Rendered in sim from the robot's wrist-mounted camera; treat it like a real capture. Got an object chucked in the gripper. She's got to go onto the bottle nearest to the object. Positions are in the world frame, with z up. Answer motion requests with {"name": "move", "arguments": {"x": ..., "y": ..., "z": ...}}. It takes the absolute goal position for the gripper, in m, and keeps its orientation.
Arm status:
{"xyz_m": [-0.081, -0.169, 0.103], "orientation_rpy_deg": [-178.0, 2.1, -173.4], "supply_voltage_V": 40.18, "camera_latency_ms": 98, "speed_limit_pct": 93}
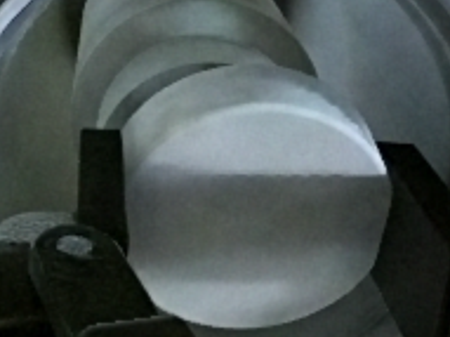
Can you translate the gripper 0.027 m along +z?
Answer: {"name": "move", "arguments": {"x": -0.081, "y": -0.169, "z": 0.130}}
